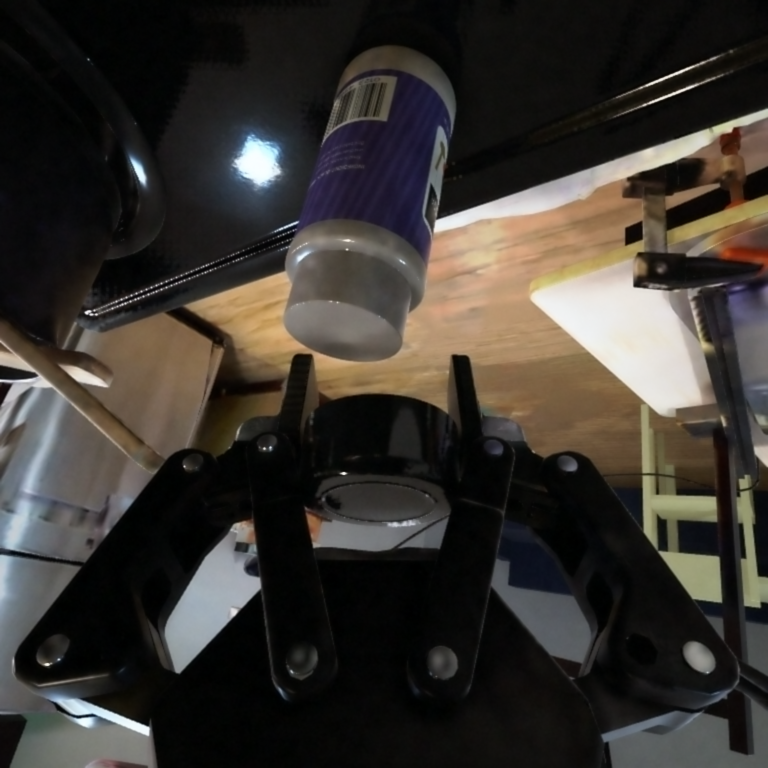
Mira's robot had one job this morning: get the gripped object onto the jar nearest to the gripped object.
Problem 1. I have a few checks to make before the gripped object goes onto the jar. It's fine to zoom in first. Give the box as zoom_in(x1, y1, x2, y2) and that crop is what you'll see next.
zoom_in(160, 160, 620, 620)
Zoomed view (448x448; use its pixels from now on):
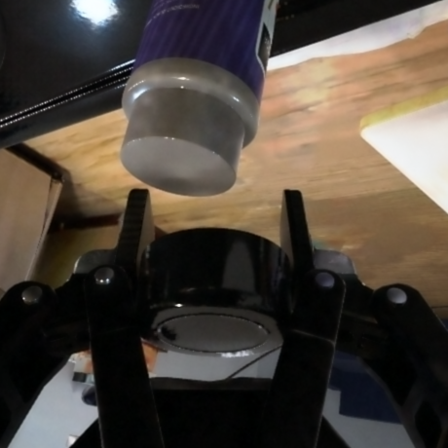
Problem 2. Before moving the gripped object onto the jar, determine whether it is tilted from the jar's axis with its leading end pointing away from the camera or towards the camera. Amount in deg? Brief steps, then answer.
Leading end at [215, 265]
20 mm back along its center line: [212, 329]
If it were straight, that would be at [203, 331]
The difference has a component of 2.4 px towards the camera
At about 0.65 px/mm, that's 2.4 / 0.65 = 3.7 mm
Its tail end leans asin(3.7 / 20) = 11° that way, so its leading end points away from the camera
=> away, 11 degrees
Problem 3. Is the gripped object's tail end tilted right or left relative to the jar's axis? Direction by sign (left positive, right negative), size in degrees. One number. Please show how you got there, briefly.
Leading end at [215, 265]
20 mm back along its center line: [212, 329]
If it were straight, that would be at [203, 331]
The difference has a component of 8.1 px right
At about 3.52 px/mm, that's 8.1 / 3.52 = 2.3 mm
Its tail end leans asin(2.3 / 20) = 7° that way, so its leading end points left
=> -7
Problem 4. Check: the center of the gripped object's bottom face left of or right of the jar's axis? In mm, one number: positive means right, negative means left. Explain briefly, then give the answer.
Leading end at [215, 265], jar at [177, 170]
Gap along the axis ≈ 29.8 mm
Pushed straight on, it lands at [231, 179]
Its miss has a component of 54.2 px right
Scale that way ≈ 3.06 px/mm
Offset = 54.2 / 3.06 = 17.7 mm
=> 17.7
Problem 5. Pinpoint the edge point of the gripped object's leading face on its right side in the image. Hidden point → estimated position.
[287, 272]
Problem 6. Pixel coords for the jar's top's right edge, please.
[236, 182]
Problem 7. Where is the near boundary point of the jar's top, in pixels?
[180, 139]
